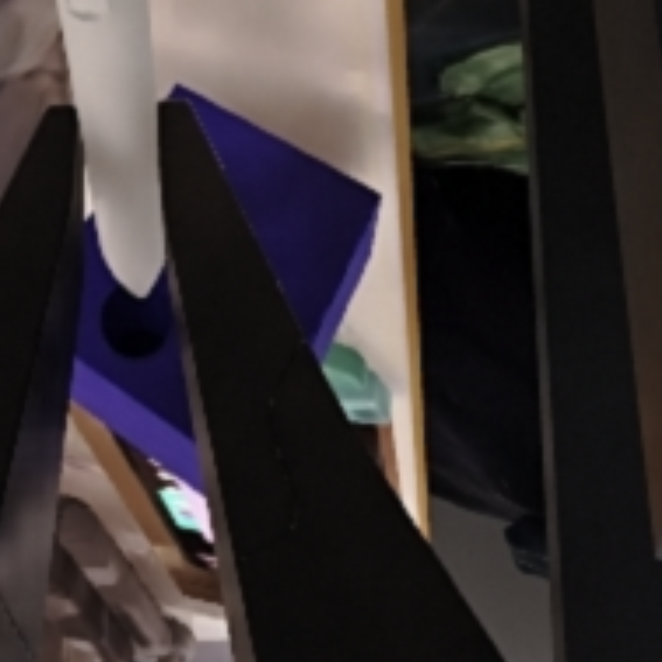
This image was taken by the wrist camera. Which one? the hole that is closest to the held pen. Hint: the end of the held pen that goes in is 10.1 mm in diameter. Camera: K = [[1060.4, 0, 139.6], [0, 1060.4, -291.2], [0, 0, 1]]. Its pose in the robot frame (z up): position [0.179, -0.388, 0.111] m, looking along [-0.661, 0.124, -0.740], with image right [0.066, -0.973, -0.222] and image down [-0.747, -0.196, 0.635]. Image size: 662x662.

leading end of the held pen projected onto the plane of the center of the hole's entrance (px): [144, 316]

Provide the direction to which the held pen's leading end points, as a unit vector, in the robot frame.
[-0.99, -0.12, -0.02]
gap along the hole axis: 8 mm
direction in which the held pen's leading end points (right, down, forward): [0.05, 0.75, 0.66]
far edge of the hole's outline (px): [130, 281]

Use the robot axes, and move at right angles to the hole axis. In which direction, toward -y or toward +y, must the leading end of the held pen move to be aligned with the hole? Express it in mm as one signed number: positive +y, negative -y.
1

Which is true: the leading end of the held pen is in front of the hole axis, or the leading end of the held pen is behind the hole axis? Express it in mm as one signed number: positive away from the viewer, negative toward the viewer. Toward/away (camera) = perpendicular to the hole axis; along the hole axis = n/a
0

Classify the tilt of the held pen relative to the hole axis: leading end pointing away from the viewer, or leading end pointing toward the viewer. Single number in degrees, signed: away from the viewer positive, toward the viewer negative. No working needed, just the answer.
1

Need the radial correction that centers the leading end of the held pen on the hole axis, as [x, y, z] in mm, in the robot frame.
[-0.2, 1.4, 0.6]
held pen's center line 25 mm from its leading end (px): [133, 230]
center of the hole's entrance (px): [135, 318]
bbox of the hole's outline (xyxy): [100, 281, 171, 357]
